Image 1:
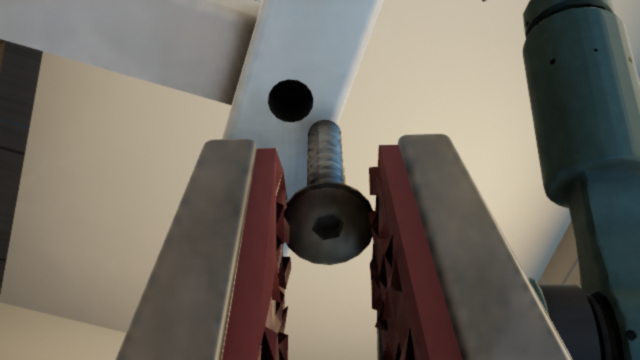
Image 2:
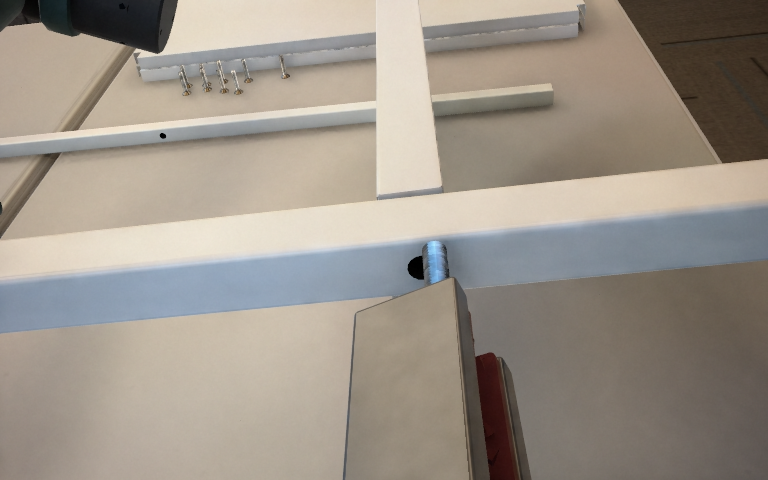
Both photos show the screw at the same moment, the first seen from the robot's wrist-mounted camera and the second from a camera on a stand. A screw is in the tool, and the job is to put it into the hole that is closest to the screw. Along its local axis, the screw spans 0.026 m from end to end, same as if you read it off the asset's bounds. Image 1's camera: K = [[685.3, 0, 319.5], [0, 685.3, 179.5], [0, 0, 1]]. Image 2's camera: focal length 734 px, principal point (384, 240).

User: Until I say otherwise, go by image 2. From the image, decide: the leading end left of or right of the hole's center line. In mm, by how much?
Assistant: Right, 2.4 mm
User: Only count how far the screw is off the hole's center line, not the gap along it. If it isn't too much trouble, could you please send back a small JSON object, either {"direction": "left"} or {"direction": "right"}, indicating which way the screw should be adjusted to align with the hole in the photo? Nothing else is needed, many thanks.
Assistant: {"direction": "left"}
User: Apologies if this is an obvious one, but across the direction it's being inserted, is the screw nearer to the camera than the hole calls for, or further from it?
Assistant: nearer
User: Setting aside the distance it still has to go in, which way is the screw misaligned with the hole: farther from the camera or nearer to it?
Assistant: Nearer
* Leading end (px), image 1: (324, 133)
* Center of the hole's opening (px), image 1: (290, 101)
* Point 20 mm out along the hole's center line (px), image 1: (286, 162)
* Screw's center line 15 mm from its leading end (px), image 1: (326, 181)
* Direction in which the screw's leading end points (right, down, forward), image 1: [-0.01, -0.45, 0.89]
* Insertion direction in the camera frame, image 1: [-0.02, -0.46, 0.89]
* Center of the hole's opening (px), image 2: (423, 267)
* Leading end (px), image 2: (434, 248)
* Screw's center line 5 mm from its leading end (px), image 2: (435, 265)
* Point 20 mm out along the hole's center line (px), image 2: (429, 339)
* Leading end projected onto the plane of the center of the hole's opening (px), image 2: (433, 243)
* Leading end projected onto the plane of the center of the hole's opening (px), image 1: (324, 129)
